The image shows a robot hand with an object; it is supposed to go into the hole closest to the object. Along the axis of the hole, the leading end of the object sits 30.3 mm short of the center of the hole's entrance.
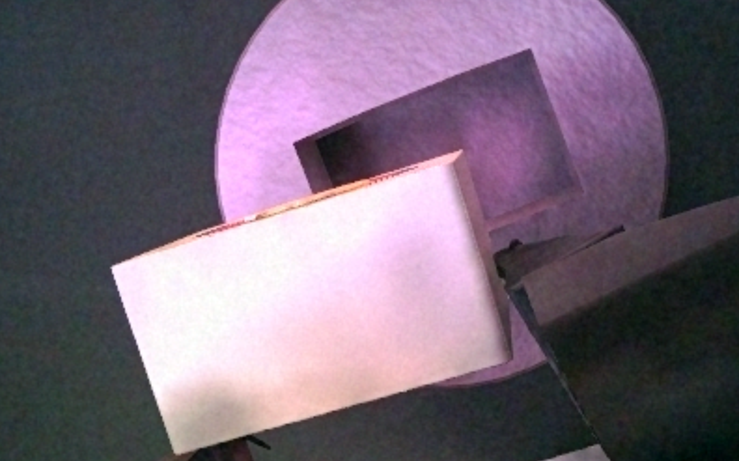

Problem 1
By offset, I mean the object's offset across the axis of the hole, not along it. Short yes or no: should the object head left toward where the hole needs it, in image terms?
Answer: No
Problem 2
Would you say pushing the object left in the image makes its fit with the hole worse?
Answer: Yes
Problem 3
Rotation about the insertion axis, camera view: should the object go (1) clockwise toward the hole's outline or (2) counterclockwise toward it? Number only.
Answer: 2
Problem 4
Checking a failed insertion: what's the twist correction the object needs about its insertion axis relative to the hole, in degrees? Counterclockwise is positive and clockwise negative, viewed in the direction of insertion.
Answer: 4°
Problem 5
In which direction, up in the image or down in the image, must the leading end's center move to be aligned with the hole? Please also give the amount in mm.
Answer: Up, 12.1 mm
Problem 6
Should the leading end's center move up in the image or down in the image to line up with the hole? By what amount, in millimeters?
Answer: Up, 12.1 mm
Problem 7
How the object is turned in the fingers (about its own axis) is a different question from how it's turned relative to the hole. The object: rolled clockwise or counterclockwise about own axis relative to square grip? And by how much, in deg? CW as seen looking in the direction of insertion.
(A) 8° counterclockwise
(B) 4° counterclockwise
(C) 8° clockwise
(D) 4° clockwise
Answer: C
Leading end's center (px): (353, 264)
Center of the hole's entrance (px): (436, 167)
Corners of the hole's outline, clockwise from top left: (291, 140), (529, 45), (585, 195), (348, 284)
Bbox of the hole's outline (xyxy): [291, 45, 585, 284]
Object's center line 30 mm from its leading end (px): (318, 302)
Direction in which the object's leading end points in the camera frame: [0.11, -0.14, 0.98]
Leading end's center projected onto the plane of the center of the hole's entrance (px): (377, 240)
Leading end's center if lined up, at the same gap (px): (424, 177)
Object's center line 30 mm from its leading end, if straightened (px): (318, 301)
